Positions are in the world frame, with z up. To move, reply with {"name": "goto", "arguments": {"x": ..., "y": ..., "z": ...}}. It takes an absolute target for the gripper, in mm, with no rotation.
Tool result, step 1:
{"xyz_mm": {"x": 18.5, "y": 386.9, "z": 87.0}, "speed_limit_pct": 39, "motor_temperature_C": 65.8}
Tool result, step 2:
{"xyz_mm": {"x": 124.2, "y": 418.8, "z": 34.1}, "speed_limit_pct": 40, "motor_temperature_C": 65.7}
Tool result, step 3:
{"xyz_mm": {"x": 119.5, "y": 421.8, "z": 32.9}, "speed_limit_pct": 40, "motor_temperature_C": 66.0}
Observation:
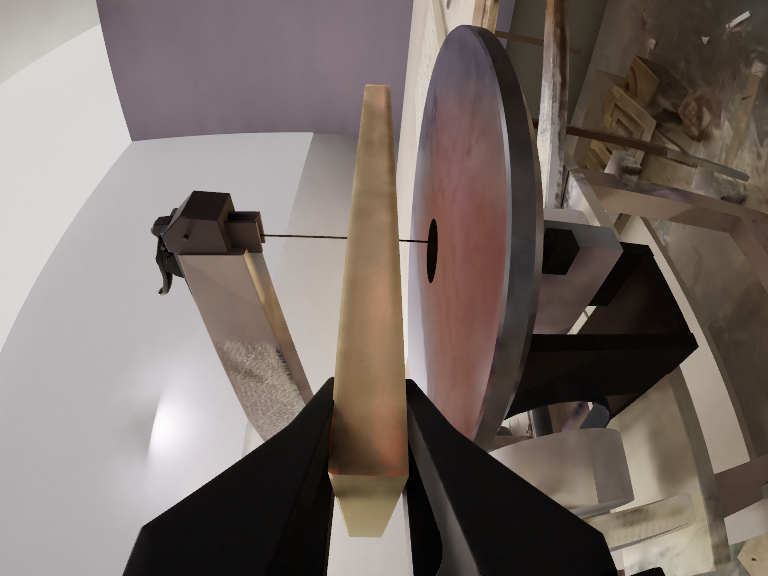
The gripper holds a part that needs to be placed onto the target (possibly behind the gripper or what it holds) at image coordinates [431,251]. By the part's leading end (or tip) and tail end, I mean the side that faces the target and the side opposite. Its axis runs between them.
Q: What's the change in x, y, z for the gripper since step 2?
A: {"x": -4.7, "y": 3.0, "z": -1.2}
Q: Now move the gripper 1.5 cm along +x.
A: {"name": "goto", "arguments": {"x": 134.5, "y": 421.8, "z": 32.9}}
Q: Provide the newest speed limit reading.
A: 40%
